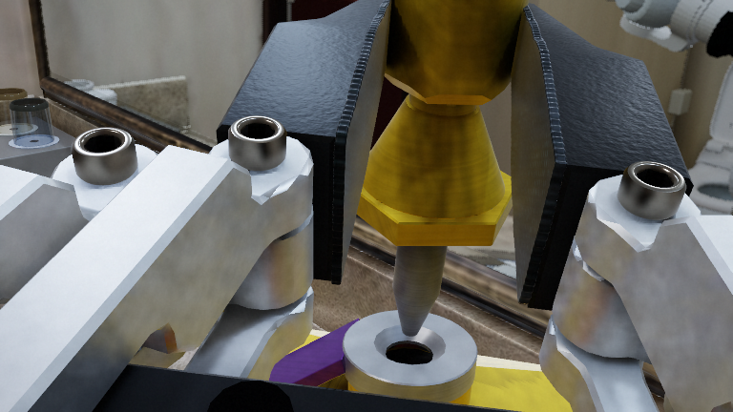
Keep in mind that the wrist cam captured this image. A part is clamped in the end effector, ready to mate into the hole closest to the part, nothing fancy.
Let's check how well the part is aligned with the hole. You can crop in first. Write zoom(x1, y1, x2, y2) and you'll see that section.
zoom(330, 190, 540, 400)
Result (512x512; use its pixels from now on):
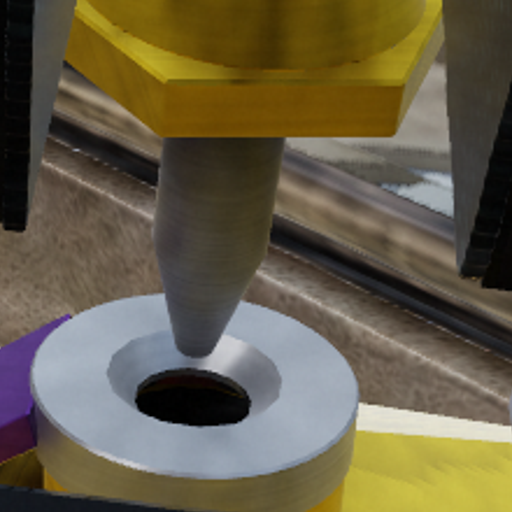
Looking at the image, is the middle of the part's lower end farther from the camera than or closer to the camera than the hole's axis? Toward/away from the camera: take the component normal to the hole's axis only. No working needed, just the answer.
Closer
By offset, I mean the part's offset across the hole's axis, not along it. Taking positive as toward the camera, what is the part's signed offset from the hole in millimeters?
+1.6 mm
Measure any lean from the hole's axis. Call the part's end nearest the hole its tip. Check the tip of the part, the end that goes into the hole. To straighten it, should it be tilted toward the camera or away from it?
Toward the camera
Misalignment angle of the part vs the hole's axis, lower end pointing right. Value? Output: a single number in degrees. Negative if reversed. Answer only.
-3.2
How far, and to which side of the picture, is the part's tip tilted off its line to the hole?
3.2° to the left
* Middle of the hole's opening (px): (194, 376)
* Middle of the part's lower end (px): (194, 344)
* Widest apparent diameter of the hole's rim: 160 px
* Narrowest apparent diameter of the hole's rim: 88 px
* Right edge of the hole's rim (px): (275, 382)
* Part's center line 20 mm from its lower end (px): (220, 163)
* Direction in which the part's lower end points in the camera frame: [-0.07, 0.85, 0.52]
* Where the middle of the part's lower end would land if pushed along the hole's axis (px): (191, 386)
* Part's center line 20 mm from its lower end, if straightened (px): (208, 142)
